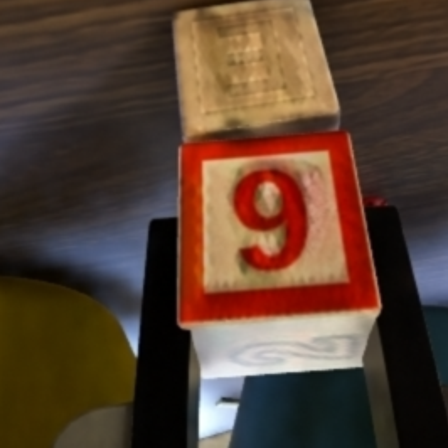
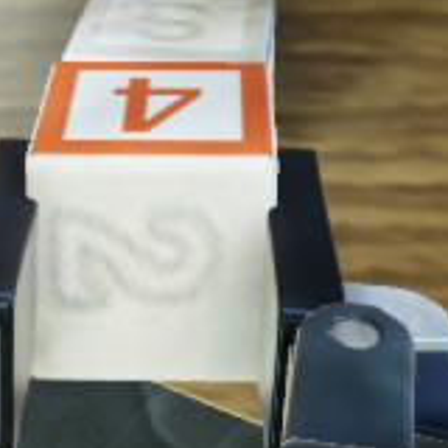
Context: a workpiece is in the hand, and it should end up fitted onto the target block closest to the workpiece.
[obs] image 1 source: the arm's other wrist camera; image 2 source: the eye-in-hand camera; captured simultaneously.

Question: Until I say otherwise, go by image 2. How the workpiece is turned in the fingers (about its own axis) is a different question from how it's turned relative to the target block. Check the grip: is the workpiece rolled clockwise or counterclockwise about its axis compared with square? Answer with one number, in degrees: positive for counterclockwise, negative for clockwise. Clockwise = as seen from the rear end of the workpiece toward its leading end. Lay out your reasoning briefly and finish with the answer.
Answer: Across its leading end, its midline runs from (53, 158) to (267, 163)
Square in the fingers, that would run from (53, 155) to (267, 166)
So it's rolled about 2° counterclockwise
Answer: 2
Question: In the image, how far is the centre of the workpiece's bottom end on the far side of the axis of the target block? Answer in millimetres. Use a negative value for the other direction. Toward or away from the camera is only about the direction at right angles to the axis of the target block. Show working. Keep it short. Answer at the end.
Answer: Image 2: leading end at (160, 161), target block at (161, 155)
Image 1: leading end at (266, 175), target block at (264, 162)
Let g be the gap along the axis, d the offset away from image 2's camera, and s the offset to the right in image 2
s ≈ 0.0 mm
In image 2 it looks 0.7 mm out along the axis: 0.43 g + 0.9 d = 0.7
In image 1 it looks 2.3 mm out along the axis: 0.89 g - 0.43 d - 0.13 s = 2.3
Solving: g = 2.4 mm, d = -0.4 mm
Answer: -0.4
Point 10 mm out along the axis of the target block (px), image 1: (273, 213)
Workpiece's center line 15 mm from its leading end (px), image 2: (156, 212)
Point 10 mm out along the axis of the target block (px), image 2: (152, 187)
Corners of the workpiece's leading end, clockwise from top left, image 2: (52, 55), (270, 60), (264, 263), (54, 258)
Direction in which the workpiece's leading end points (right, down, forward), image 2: [0.04, -0.24, 0.97]
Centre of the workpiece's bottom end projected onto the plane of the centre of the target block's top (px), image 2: (162, 154)
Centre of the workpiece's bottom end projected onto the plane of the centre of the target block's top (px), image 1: (264, 163)
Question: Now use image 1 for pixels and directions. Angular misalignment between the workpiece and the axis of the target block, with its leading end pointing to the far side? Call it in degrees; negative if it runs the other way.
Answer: 1
